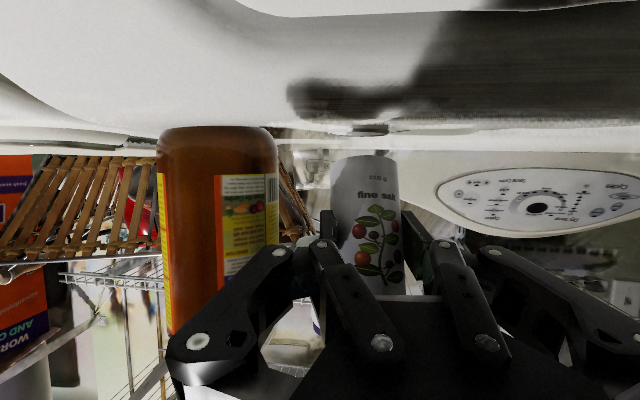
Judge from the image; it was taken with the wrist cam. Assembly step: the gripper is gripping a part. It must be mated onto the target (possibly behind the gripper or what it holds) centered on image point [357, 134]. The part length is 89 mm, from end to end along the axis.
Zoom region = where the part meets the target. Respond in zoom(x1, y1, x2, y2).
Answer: zoom(250, 100, 470, 320)
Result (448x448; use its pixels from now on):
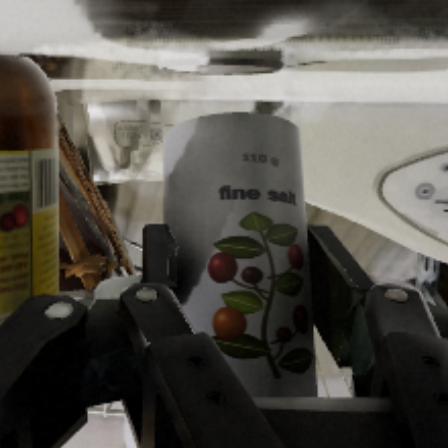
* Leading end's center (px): [230, 139]
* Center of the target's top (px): [219, 69]
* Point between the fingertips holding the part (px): [233, 253]
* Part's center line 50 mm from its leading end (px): [236, 308]
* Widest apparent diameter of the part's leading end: 137 px
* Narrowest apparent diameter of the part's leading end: 49 px
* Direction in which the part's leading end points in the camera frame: [0.00, -0.97, 0.26]
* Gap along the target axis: 21.7 mm
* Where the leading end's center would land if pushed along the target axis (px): [233, 65]
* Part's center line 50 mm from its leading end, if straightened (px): [223, 301]
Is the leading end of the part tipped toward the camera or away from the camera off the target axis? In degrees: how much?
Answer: Away, 23°
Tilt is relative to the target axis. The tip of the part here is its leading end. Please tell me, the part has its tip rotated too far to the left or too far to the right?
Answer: Too far to the left.
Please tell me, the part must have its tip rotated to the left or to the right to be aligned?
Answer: To the right.
